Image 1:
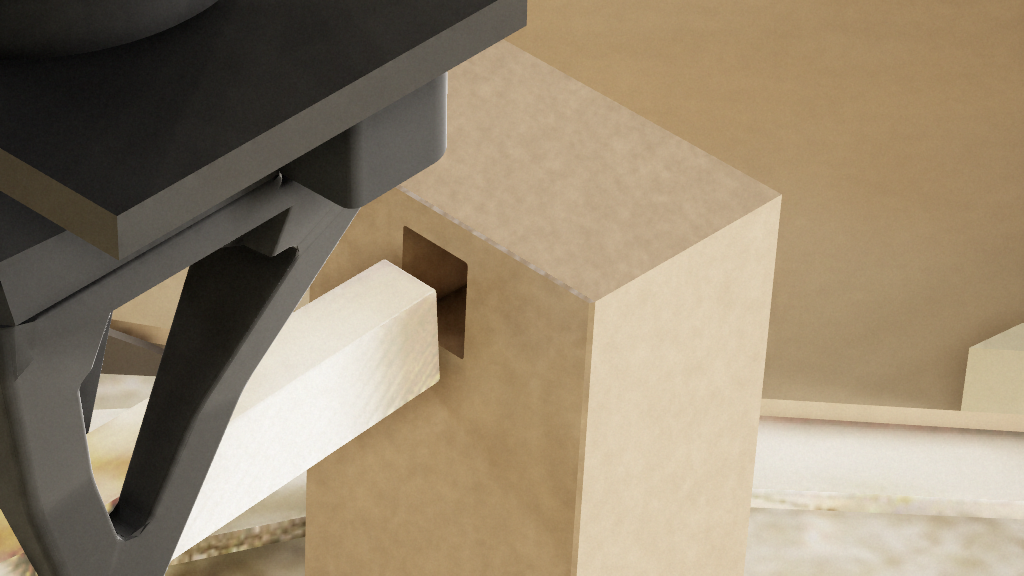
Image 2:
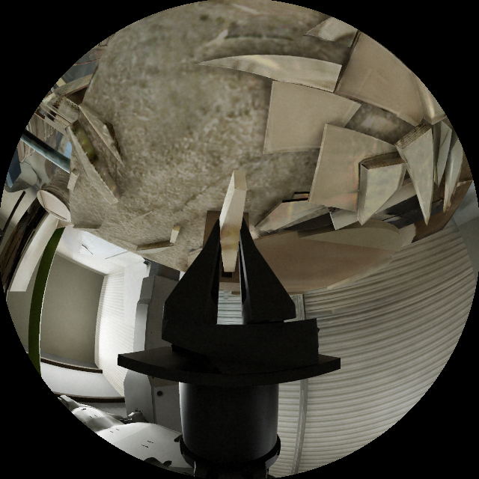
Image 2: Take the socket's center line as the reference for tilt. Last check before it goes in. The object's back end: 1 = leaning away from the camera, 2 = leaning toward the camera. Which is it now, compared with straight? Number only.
1
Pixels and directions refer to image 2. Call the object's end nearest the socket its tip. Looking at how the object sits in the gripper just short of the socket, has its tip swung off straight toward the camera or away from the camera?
Its tip has swung 2.0° toward the camera.
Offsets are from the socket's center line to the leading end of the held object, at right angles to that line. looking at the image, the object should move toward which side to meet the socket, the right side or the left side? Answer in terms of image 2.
the left side
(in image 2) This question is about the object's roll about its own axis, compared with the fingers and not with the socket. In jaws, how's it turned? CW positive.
-2.2°
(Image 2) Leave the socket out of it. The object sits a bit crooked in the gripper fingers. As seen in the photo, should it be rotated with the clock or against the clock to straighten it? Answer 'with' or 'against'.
with
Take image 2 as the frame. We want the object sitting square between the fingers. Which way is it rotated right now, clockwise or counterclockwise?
Right now it's rotated counterclockwise, by 2.2°.
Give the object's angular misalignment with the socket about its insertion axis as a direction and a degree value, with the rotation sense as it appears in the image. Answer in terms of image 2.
anticlockwise 2.9 deg
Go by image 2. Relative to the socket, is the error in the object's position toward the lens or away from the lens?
Away from the lens
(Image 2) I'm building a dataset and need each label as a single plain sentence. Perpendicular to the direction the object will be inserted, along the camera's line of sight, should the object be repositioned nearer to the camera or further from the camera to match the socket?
It should be repositioned nearer to the camera.
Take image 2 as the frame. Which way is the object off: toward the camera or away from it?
Away from the camera, 5.0 mm.
